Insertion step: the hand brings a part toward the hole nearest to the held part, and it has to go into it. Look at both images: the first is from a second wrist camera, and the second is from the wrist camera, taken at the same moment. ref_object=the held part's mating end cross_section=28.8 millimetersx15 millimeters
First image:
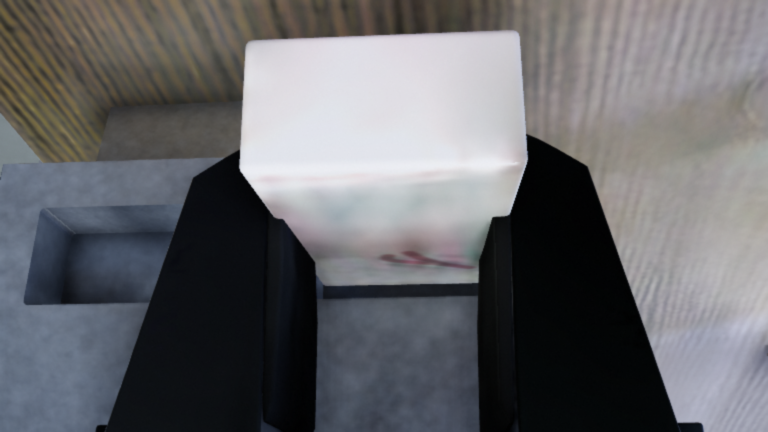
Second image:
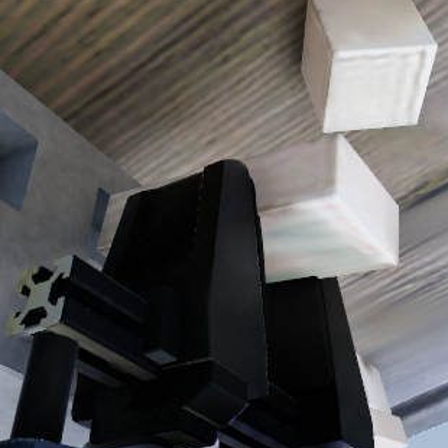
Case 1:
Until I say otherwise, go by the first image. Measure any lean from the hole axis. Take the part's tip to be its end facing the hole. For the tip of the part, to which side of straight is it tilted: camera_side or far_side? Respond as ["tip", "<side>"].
["tip", "far_side"]

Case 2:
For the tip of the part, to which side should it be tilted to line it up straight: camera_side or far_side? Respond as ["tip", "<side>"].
["tip", "camera_side"]

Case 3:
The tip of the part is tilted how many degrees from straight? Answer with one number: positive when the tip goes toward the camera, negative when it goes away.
-6°
